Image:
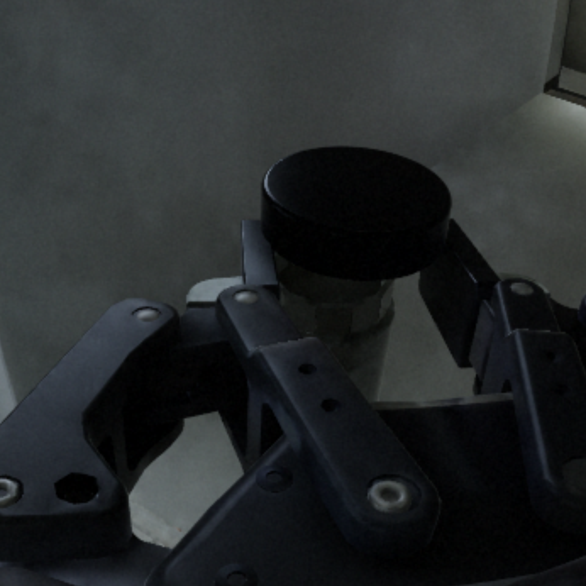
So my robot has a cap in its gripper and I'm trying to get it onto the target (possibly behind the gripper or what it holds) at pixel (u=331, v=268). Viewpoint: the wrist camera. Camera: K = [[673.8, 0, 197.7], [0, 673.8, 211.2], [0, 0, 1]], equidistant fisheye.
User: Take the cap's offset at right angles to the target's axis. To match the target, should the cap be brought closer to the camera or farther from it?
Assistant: Farther
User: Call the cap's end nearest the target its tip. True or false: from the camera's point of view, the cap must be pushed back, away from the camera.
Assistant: True
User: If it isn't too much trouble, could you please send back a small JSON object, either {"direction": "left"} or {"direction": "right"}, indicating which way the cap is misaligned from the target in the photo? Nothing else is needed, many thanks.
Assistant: {"direction": "right"}
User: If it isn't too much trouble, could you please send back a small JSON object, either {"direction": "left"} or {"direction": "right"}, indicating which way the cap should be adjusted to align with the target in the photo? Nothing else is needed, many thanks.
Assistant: {"direction": "left"}
